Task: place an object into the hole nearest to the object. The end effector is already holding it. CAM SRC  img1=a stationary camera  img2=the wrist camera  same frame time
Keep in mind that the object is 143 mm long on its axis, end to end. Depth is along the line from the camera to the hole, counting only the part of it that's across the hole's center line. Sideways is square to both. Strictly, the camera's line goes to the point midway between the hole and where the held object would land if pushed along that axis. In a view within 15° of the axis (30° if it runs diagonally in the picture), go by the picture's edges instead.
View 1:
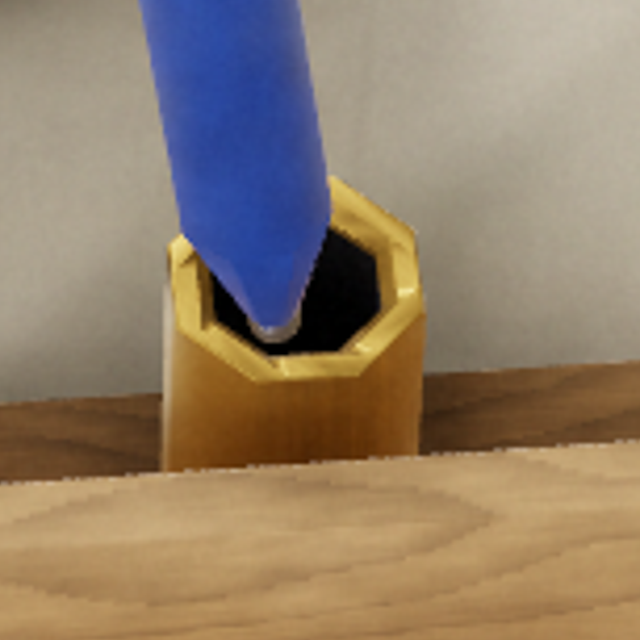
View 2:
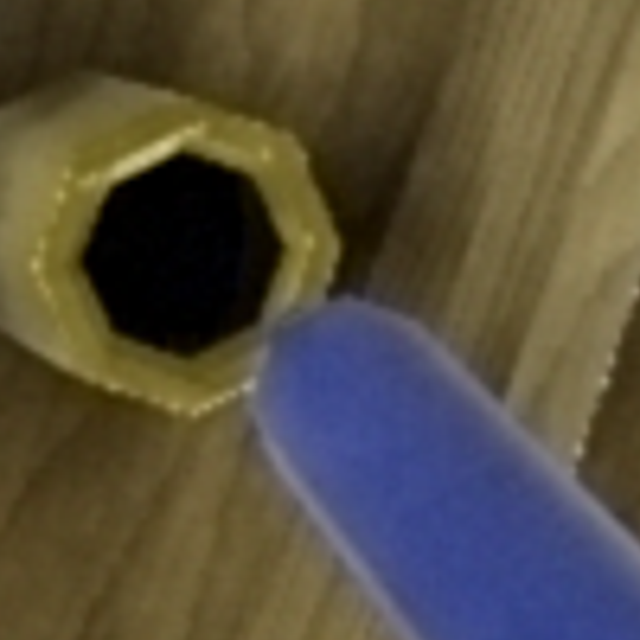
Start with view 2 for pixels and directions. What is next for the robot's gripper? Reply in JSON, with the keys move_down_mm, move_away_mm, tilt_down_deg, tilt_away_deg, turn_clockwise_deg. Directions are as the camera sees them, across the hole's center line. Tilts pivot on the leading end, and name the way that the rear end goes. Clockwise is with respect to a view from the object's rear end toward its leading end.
{"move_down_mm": -1.4, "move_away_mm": -6.7, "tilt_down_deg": -7, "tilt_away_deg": 1, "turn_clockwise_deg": 0}
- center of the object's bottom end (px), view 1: [277, 332]
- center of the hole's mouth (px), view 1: [296, 277]
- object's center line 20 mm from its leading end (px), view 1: [246, 151]
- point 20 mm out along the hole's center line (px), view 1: [301, 98]
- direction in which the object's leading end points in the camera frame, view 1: [0.12, 0.61, 0.78]
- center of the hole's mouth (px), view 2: [188, 256]
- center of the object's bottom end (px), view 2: [293, 331]
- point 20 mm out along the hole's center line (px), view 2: [275, 295]
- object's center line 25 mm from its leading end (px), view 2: [386, 440]
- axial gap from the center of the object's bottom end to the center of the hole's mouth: 3.0 mm
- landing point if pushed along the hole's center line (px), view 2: [279, 325]
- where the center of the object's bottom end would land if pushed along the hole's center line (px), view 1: [276, 358]
